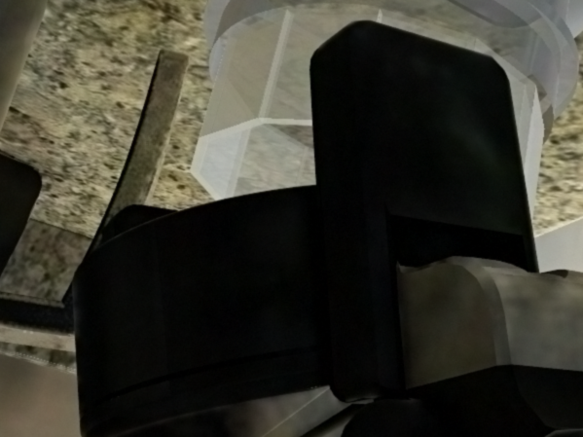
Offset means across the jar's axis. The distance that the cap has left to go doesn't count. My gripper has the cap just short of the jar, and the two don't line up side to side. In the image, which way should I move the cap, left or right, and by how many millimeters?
Right, 7 mm
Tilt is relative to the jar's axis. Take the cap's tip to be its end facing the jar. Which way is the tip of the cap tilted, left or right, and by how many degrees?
Left, 21 degrees
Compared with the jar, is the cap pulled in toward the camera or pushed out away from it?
Pulled in
